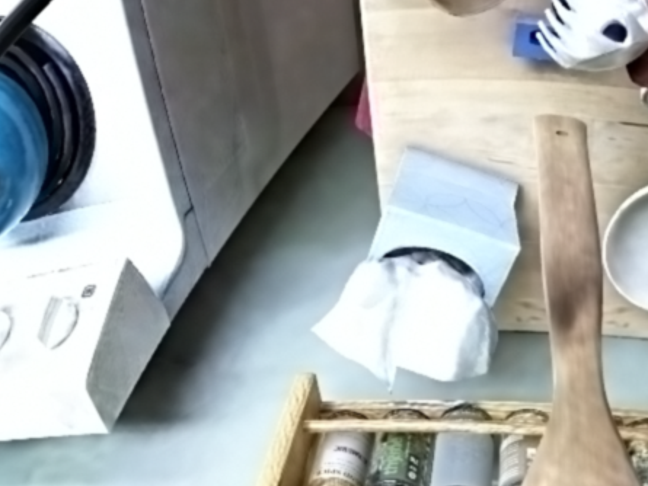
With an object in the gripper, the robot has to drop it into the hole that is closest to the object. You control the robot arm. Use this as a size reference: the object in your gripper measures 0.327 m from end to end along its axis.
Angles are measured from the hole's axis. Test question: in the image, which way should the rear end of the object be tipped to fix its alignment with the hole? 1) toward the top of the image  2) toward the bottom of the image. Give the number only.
1
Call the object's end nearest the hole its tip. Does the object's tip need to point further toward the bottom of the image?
Yes
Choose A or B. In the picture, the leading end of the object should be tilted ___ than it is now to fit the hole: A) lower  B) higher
A
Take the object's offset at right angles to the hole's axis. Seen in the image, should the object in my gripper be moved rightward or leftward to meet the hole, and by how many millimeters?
Rightward, 4 mm
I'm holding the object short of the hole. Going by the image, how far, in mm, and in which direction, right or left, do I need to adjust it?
4 mm, right
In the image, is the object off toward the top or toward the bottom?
Bottom
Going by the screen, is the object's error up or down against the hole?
The error is down on the screen.
